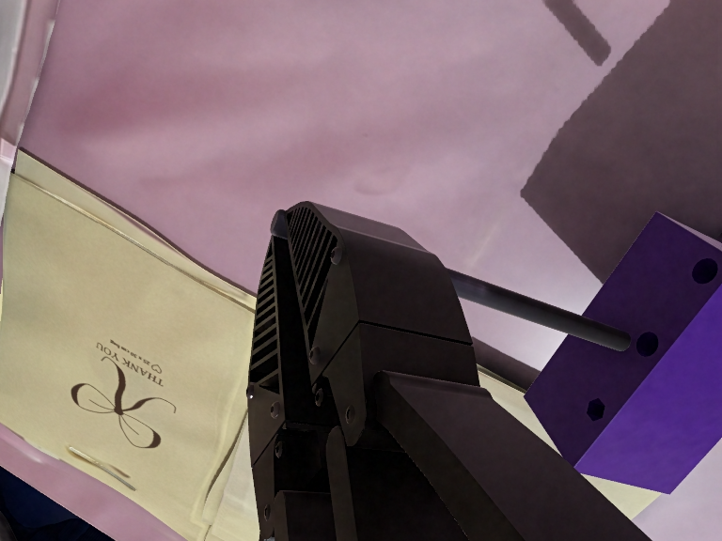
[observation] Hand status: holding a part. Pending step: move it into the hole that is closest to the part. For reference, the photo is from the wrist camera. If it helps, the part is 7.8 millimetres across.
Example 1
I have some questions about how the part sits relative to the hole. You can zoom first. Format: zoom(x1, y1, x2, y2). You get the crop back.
zoom(540, 300, 660, 420)
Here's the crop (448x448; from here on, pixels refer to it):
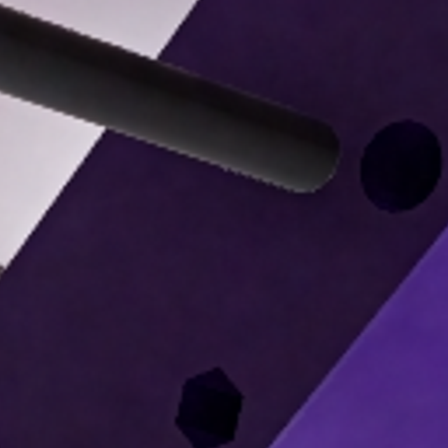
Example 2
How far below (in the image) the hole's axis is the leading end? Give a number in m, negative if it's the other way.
0.0021
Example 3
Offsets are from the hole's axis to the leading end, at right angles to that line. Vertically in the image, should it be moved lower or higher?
Higher
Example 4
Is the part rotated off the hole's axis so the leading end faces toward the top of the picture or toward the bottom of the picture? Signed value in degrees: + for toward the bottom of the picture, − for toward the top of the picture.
-1
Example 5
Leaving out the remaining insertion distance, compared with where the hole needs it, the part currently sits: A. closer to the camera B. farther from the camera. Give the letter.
B
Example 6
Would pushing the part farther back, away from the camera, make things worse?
Yes
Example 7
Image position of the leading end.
x=312, y=156
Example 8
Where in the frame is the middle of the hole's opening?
x=400, y=166
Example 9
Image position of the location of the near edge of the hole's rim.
x=439, y=180
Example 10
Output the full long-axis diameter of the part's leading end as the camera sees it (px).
78
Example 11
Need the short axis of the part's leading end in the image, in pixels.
62
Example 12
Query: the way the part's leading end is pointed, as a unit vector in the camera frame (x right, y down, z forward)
[0.88, 0.29, 0.37]
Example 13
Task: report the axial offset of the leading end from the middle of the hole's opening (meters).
0.0058
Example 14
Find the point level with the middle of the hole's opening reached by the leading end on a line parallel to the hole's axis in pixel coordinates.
x=353, y=171
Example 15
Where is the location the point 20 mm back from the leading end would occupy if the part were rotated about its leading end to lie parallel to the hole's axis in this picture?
x=167, y=103
